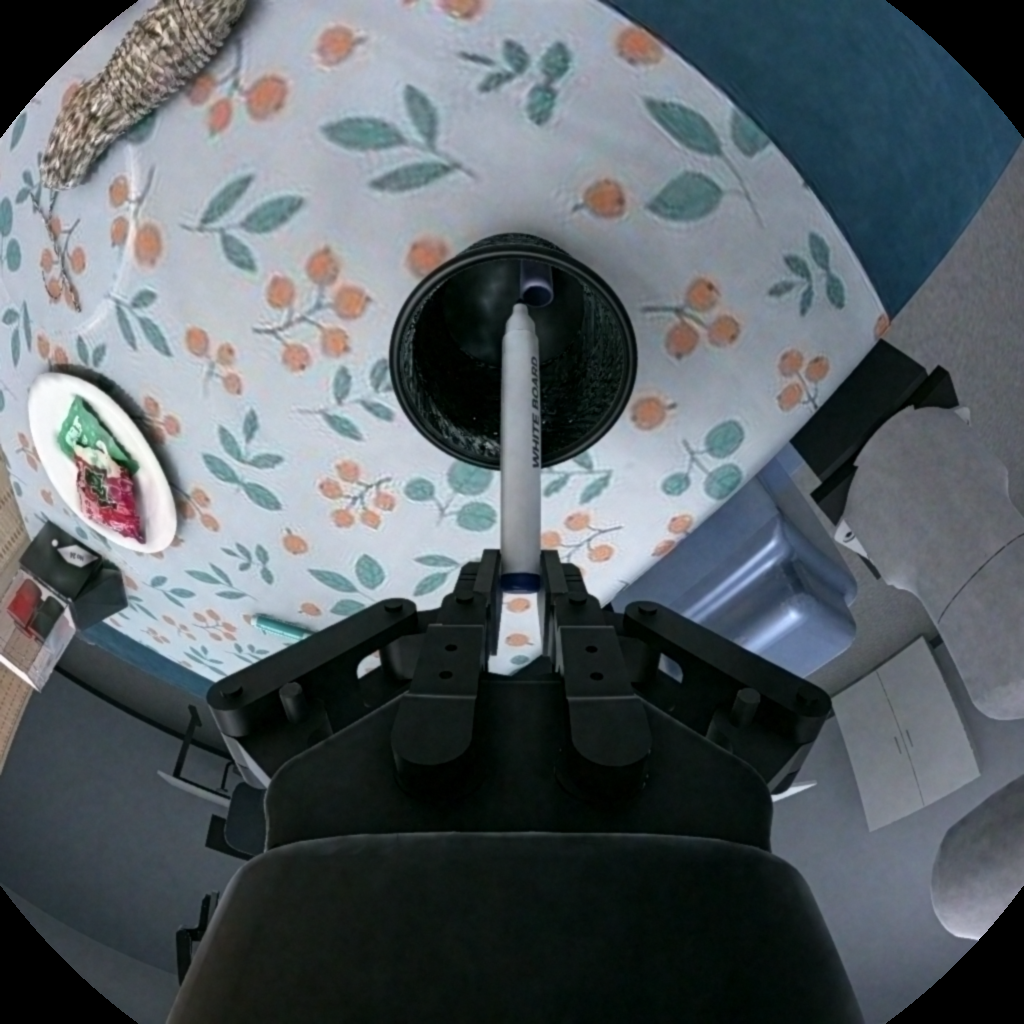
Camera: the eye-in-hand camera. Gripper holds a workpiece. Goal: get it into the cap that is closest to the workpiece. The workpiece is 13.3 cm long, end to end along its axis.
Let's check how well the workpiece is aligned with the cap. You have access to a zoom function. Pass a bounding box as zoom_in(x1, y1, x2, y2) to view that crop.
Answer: zoom_in(470, 240, 580, 350)
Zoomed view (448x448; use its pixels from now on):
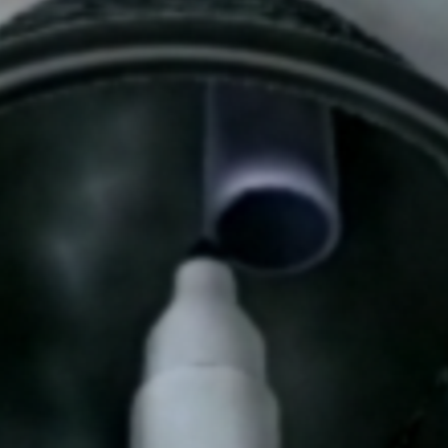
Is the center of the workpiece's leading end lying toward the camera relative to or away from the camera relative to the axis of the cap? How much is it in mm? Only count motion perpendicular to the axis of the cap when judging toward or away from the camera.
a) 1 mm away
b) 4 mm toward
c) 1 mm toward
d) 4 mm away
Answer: b
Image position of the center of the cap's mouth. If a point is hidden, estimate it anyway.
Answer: (272, 231)
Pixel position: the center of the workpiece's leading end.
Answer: (204, 242)
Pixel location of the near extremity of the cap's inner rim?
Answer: (272, 190)
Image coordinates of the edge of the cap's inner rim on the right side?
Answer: (330, 231)
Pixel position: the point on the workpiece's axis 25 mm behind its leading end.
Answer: (205, 402)
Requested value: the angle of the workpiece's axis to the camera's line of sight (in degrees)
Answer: 44 degrees
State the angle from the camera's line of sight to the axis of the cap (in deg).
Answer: 45 degrees
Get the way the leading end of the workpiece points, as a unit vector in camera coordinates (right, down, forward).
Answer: [0.01, -0.95, 0.31]
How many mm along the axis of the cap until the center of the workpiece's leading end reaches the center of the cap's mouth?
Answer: 6 mm
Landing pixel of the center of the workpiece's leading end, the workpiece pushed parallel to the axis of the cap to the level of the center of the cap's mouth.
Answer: (204, 207)
